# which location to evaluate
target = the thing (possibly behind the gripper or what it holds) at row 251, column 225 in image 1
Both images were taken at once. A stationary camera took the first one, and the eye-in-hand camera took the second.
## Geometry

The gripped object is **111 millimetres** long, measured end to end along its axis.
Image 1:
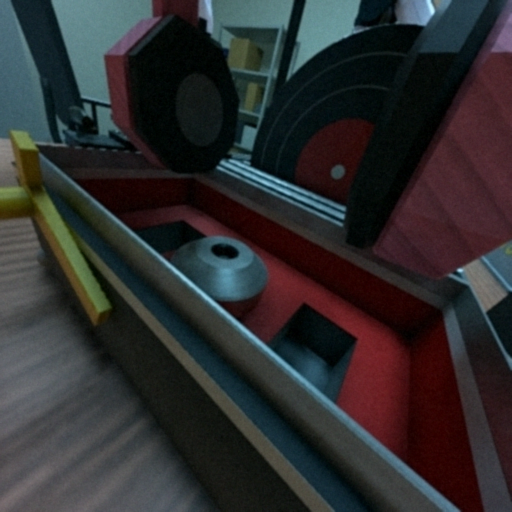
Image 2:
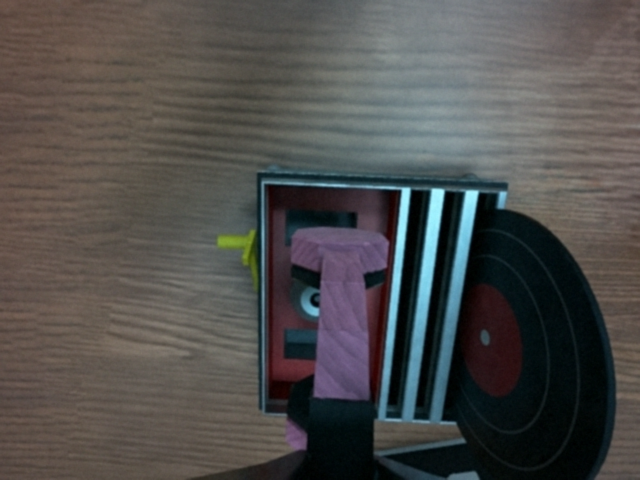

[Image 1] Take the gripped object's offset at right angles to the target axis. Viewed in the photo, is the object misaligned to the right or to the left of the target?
Right

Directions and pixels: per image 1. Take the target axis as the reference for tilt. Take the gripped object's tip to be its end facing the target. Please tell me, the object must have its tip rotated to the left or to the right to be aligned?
To the left.

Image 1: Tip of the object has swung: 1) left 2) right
2

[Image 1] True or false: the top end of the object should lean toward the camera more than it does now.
True

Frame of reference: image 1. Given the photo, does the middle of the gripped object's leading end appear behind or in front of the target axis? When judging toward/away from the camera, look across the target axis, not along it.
behind

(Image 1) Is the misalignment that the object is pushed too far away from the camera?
Yes
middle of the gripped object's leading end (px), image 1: (258, 197)
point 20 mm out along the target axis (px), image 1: (235, 200)
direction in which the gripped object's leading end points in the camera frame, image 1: [-0.19, 0.85, 0.50]
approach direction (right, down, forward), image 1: [-0.25, 0.81, 0.52]
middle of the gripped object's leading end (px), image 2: (333, 320)
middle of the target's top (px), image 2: (318, 300)
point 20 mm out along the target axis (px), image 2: (316, 315)
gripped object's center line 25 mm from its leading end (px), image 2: (333, 341)
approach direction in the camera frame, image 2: [0.03, -0.25, 0.97]
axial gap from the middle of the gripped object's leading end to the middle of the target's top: 20.9 mm
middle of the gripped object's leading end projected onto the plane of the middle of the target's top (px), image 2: (333, 304)
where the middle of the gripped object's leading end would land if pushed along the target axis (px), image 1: (245, 246)
